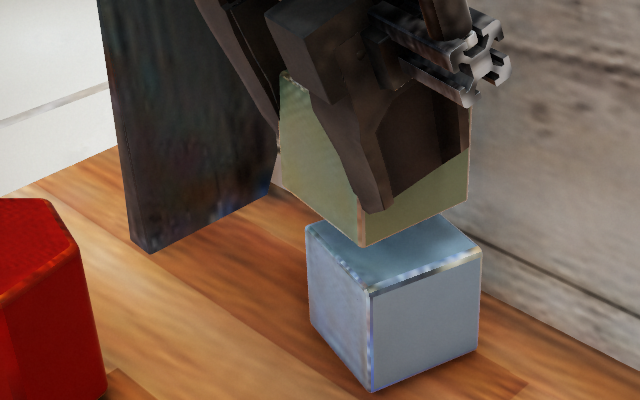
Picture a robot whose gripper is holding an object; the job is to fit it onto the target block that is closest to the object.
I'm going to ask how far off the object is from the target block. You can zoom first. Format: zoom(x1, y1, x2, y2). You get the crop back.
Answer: zoom(160, 40, 520, 400)
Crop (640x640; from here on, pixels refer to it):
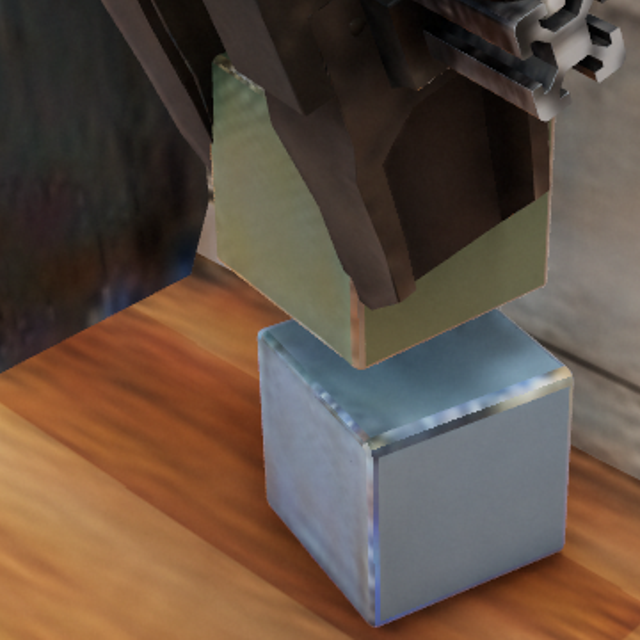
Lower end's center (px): (381, 273)
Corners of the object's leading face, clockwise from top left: (215, 262), (401, 187), (552, 285), (357, 374)
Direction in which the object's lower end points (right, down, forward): [0.04, 0.83, 0.55]
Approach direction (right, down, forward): [0.04, 0.84, 0.55]
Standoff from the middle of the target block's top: 9.9 mm
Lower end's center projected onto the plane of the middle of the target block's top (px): (382, 339)
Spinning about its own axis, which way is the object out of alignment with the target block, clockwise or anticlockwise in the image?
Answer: It's out anticlockwise.
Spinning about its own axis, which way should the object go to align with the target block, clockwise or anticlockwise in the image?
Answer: It should go clockwise.
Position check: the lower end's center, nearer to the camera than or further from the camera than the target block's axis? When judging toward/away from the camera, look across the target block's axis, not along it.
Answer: Further
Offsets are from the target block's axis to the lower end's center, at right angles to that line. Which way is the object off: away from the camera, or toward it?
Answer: away
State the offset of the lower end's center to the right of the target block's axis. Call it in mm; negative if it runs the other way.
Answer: -3.7
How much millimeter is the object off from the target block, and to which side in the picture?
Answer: 3.7 mm to the left
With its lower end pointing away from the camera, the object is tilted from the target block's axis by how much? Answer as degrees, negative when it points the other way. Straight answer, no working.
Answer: 1
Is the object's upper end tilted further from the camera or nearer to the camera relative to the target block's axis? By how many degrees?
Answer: Nearer, 1°
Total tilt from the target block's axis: 1°
